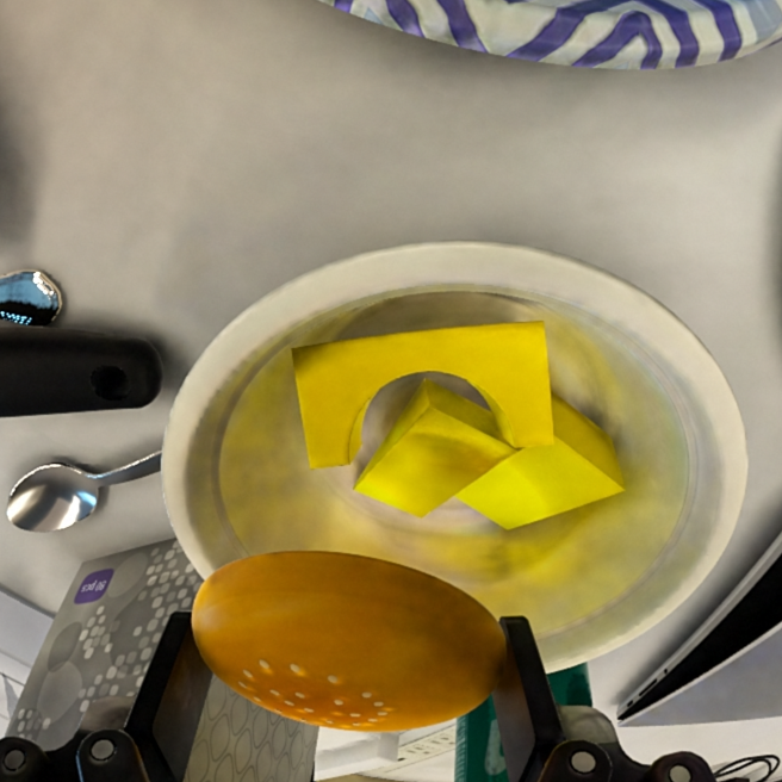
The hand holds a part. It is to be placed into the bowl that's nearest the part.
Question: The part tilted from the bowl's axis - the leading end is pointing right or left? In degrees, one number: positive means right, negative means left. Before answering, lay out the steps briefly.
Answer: Leading end at (349, 637)
10 mm back along its center line: (343, 675)
If it were straight, that would be at (343, 674)
The difference has a component of 0.3 px left
At about 4.32 px/mm, that's 0.3 / 4.32 = 0.1 mm
Its tail end leans asin(0.1 / 10) = 1° that way, so its leading end points right
Final answer: 1
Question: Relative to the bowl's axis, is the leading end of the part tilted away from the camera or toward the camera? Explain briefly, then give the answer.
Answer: If it were straight, the part would be seen about 61° from end-on
It's seen about 65° from end-on
Its tail end leans 65 - 61 = 4° away from the camera, so its leading end points toward the camera
Final answer: Toward
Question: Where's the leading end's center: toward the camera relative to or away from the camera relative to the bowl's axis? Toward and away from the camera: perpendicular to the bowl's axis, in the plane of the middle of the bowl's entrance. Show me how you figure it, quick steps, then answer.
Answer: Leading end at (349, 637), bowl at (457, 551)
Gap along the axis ≈ 22.9 mm
Pushed straight in, it lands at (359, 563)
Its miss has a component of 18.3 px away from the camera
Scale that way ≈ 2.42 px/mm
Offset = 18.3 / 2.42 = 7.6 mm
Final answer: Away
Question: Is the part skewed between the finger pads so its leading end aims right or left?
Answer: Right
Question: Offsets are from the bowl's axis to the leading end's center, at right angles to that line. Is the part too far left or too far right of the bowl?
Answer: left
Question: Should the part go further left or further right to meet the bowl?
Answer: right
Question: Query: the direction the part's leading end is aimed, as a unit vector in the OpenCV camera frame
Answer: [0.10, -0.78, 0.62]
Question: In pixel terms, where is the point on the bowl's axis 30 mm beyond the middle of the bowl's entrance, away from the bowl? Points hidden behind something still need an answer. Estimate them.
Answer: (457, 656)
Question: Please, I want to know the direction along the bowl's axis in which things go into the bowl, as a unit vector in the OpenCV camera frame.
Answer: [0.10, -0.72, 0.68]
